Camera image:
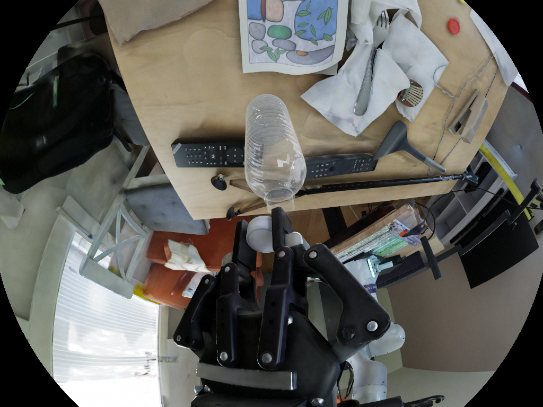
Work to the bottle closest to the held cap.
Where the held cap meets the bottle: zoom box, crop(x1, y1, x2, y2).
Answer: crop(230, 150, 340, 260)
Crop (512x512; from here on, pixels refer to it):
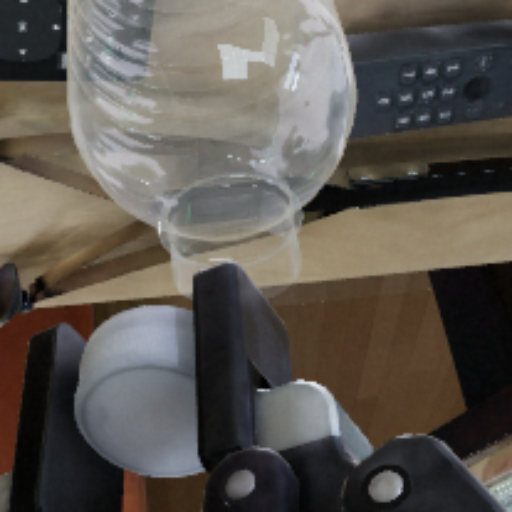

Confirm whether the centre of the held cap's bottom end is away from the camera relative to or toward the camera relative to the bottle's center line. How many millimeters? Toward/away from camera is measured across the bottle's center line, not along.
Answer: toward, 1.7 mm

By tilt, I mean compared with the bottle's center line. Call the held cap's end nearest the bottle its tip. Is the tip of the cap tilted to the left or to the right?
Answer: The tip is tilted to the right.

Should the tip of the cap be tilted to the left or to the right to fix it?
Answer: The tip should be tilted to the left.

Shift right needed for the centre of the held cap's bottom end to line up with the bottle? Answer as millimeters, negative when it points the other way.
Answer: 14.2

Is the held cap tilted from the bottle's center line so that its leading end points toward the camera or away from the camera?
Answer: away

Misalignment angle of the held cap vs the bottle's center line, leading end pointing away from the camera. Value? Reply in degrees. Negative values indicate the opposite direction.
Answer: 21
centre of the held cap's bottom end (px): [166, 373]
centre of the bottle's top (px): [231, 228]
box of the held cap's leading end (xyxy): [83, 304, 251, 433]
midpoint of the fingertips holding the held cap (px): [160, 328]
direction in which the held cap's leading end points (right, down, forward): [0.10, -0.54, 0.84]

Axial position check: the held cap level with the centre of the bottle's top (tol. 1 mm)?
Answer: no
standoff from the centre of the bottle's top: 30.4 mm
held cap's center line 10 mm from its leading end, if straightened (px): [170, 426]
